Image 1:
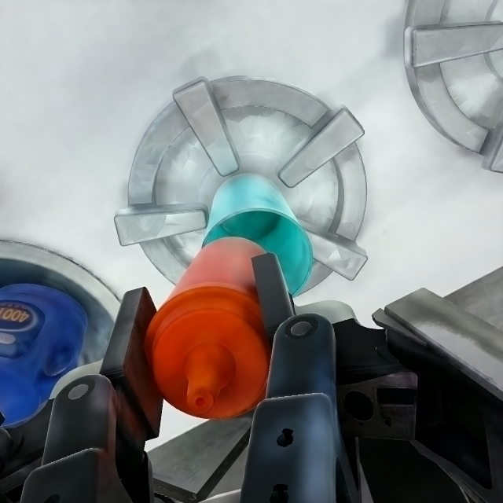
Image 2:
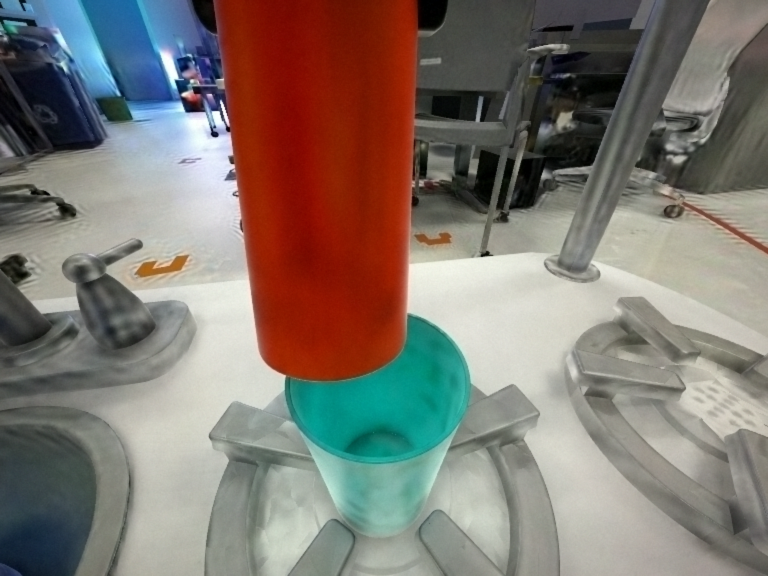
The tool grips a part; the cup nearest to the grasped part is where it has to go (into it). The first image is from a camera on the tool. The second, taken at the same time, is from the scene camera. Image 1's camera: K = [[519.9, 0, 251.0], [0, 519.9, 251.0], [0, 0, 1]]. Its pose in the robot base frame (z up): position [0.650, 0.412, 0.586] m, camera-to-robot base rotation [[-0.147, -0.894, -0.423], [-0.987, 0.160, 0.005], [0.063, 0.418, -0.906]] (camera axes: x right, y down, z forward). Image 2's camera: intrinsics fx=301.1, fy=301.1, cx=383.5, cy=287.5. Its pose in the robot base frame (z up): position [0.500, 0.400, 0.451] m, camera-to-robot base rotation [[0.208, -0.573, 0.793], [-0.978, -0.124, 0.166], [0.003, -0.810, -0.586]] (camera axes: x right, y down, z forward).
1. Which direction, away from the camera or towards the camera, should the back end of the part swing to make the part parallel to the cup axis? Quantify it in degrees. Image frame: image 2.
towards, 15 degrees

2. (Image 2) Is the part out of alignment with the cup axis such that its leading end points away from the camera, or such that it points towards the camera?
towards

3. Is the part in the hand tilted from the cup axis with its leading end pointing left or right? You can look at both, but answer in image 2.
left

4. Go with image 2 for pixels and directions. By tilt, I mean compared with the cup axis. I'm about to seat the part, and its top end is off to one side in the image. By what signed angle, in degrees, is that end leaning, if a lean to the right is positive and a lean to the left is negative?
3°

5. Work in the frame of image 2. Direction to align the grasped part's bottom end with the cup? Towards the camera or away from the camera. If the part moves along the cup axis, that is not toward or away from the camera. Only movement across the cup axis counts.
towards

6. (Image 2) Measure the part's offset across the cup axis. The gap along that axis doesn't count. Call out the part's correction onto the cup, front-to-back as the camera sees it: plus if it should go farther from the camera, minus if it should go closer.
-2.4 mm
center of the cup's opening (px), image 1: [256, 261]
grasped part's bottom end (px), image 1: [233, 278]
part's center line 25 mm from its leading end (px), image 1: [229, 295]
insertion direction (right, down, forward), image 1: [-0.06, -0.42, 0.91]
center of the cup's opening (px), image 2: [378, 367]
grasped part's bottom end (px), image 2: [335, 338]
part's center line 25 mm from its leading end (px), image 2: [330, 240]
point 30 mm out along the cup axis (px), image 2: [377, 273]
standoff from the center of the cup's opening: 9.7 mm
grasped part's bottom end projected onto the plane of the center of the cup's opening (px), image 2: [338, 364]
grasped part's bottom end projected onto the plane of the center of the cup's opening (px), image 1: [232, 268]

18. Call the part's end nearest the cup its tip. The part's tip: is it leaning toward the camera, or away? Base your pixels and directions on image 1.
away
